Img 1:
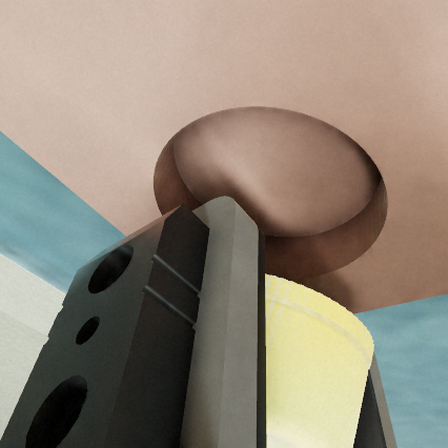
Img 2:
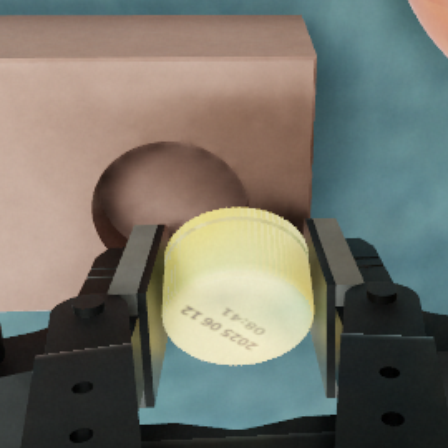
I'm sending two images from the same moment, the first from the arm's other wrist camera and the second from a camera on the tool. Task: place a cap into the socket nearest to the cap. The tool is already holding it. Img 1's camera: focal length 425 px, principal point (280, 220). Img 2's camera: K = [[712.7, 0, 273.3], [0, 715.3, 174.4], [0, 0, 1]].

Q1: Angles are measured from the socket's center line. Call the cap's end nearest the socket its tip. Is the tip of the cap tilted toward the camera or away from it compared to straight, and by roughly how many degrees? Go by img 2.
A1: Toward the camera, 13°

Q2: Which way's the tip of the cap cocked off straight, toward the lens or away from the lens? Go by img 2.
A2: Toward

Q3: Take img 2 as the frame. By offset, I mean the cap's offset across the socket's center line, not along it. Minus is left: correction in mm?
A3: -15 mm

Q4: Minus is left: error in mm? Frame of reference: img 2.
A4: 15 mm

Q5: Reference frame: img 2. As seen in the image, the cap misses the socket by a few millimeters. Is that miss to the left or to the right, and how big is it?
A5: To the right, 15 mm

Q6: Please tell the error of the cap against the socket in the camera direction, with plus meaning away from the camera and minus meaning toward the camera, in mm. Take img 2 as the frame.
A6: +5 mm

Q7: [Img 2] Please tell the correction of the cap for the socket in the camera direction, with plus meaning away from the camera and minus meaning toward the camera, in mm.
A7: -5 mm
